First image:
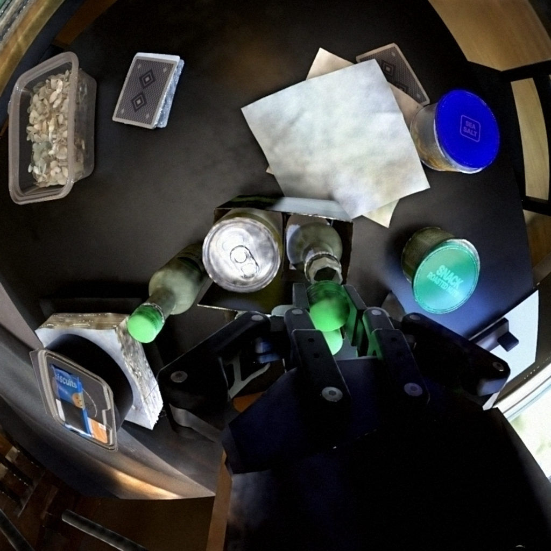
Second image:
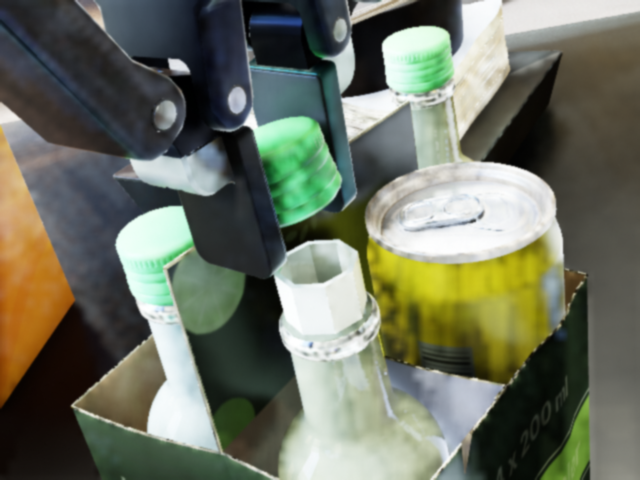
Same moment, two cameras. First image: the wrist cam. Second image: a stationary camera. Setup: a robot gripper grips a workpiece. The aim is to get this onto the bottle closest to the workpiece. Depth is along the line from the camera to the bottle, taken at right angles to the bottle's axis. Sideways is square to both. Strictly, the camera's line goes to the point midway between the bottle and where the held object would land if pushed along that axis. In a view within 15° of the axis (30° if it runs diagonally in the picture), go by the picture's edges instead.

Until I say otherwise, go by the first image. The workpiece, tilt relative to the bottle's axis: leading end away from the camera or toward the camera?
Toward
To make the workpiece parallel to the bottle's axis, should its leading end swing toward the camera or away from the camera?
Away
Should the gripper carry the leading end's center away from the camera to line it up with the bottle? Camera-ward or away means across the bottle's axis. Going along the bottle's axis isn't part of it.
No
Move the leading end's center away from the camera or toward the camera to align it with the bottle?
Toward
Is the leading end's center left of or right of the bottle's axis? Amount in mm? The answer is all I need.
4.8 mm left
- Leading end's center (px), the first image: (324, 296)
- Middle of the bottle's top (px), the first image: (326, 279)
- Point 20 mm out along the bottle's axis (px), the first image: (331, 293)
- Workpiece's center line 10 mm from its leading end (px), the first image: (326, 307)
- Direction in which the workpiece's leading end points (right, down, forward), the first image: [0.02, -0.55, 0.84]
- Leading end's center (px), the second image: (292, 204)
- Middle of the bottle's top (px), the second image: (315, 262)
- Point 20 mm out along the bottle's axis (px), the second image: (298, 190)
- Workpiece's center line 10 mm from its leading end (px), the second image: (276, 167)
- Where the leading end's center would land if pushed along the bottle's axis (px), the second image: (304, 252)
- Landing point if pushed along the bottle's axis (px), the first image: (321, 287)
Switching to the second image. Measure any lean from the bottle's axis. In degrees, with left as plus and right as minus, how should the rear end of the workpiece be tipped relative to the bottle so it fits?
-9°
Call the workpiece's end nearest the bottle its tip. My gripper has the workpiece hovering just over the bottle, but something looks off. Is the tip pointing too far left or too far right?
Too far right.
